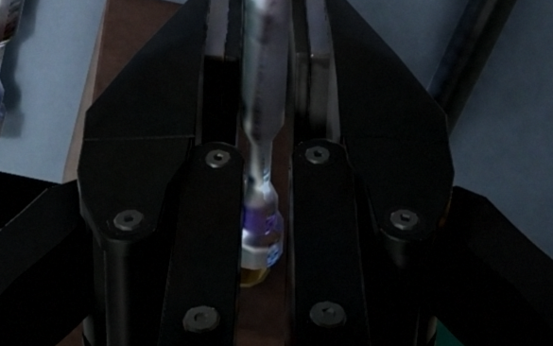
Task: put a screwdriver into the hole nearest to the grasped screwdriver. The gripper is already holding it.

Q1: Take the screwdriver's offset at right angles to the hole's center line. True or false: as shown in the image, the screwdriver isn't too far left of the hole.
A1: True

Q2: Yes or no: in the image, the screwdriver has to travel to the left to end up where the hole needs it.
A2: Yes

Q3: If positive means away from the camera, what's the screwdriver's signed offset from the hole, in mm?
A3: +0.8 mm

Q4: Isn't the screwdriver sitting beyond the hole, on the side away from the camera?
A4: Yes

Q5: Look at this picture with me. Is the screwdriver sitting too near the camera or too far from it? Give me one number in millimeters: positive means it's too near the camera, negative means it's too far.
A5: -0.8 mm

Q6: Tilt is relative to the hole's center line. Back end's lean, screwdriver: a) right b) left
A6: b

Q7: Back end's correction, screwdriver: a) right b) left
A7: a

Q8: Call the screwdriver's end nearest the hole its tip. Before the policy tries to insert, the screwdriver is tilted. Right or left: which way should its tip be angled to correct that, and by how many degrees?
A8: Left, 12 degrees

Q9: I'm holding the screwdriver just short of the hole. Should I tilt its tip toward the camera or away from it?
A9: Toward the camera.

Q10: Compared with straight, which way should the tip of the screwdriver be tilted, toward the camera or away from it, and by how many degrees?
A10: Toward the camera, 9°

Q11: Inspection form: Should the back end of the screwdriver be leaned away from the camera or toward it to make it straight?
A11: The back end should be leaned 9° away from the camera.
